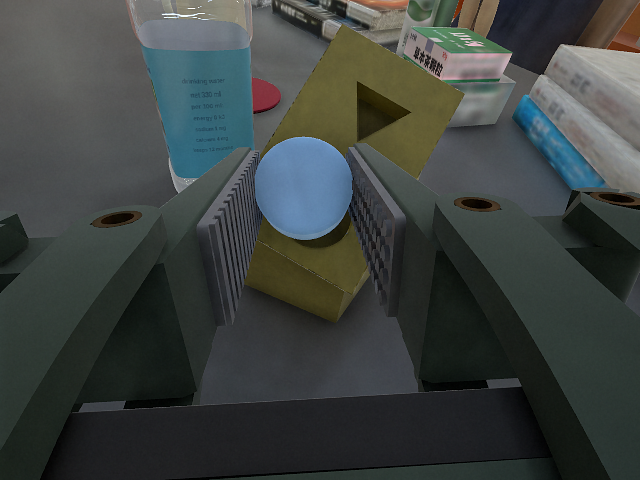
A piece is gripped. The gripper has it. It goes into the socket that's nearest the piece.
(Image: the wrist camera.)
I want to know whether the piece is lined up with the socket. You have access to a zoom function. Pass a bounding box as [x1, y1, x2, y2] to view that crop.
[210, 140, 400, 330]
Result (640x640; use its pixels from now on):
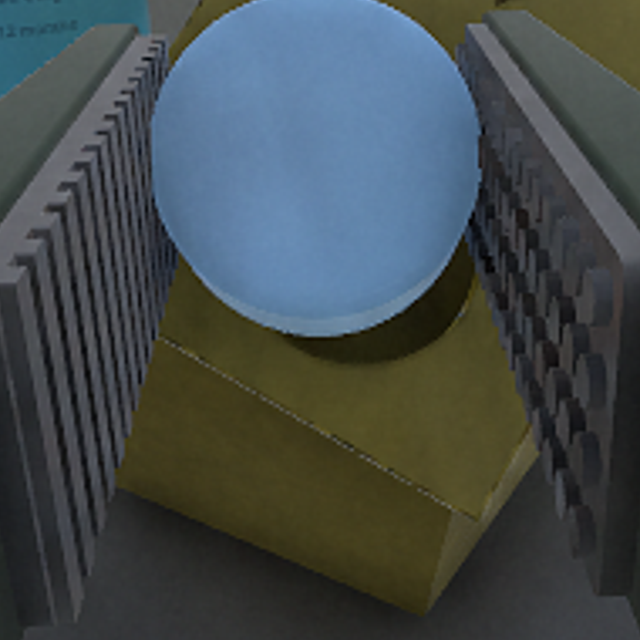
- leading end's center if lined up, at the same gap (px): (364, 203)
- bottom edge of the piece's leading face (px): (318, 336)
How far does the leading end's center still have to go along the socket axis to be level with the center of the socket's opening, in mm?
Unclear from nearly end-on: about 14 to 29 mm. A side view would help.
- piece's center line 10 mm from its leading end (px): (317, 170)
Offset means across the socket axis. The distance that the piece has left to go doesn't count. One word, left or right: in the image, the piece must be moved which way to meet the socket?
right
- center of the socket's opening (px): (359, 236)
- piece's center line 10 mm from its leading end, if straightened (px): (318, 168)
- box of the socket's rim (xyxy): [230, 111, 487, 365]
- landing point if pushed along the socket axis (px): (320, 226)
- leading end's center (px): (319, 190)
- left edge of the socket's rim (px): (230, 235)
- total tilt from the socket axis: 1°
